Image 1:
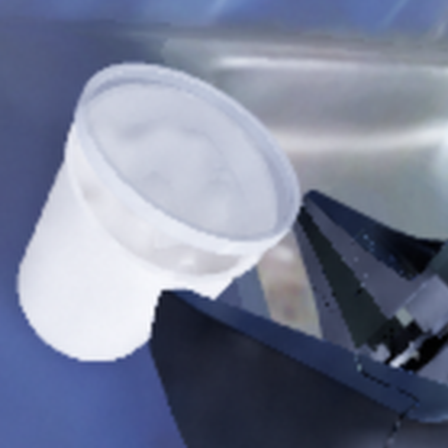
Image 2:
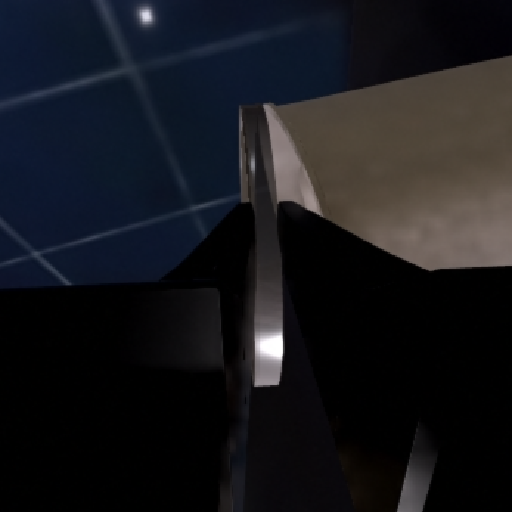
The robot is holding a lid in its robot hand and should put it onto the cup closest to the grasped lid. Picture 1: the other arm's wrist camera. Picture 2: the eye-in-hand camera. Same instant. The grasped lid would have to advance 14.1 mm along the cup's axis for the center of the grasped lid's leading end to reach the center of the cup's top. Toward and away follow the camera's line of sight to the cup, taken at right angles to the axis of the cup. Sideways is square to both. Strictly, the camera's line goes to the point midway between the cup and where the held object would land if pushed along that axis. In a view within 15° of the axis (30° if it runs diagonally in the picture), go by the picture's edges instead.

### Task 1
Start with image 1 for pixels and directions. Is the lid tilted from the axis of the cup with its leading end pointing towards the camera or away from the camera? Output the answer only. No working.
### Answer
towards

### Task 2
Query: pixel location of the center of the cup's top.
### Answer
[177, 175]

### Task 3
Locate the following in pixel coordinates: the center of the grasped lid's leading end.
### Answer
[188, 157]

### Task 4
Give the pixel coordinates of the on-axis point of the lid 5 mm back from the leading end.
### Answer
[192, 149]

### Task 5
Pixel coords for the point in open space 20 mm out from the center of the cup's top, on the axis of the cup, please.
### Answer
[194, 151]

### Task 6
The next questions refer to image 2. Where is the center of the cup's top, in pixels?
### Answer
[296, 230]

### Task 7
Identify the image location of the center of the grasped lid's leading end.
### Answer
[264, 238]

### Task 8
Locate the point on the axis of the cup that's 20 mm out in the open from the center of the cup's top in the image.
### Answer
[252, 243]

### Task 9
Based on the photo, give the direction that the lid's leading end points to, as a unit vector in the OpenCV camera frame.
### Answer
[1.00, -0.05, 0.01]

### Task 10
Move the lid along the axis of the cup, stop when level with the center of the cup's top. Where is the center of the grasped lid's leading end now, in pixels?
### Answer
[295, 229]

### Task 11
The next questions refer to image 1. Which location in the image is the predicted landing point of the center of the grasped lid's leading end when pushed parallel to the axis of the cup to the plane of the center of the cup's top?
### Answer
[176, 173]
